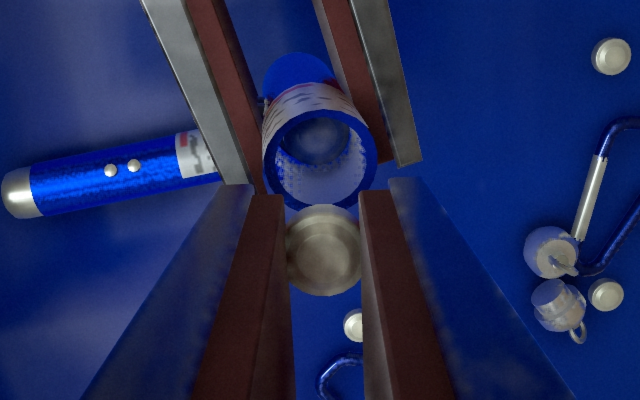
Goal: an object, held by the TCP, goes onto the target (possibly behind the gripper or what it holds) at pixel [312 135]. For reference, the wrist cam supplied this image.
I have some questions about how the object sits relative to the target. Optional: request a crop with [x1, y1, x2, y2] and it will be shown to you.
[220, 50, 490, 320]
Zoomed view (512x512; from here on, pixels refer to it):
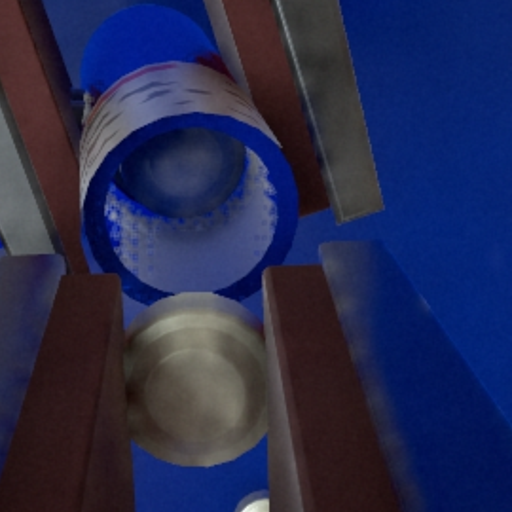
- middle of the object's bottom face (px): (196, 368)
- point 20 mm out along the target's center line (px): (192, 241)
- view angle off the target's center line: 13.0°
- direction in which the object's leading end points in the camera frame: [0.01, -0.31, 0.95]
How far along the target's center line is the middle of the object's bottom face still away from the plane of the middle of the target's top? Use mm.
Hard to tell from nearly end-on: probably 19 to 30 mm. A side view would settle it.
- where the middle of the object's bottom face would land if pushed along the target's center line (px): (175, 244)
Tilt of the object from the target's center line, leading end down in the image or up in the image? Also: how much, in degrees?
0.2° up
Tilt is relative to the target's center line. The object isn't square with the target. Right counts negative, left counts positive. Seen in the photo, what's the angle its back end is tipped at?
4.1°
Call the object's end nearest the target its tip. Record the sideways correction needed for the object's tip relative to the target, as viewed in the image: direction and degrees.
Left, 4.1°
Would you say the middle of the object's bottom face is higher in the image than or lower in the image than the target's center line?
lower
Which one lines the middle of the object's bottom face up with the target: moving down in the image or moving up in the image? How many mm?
6 mm up
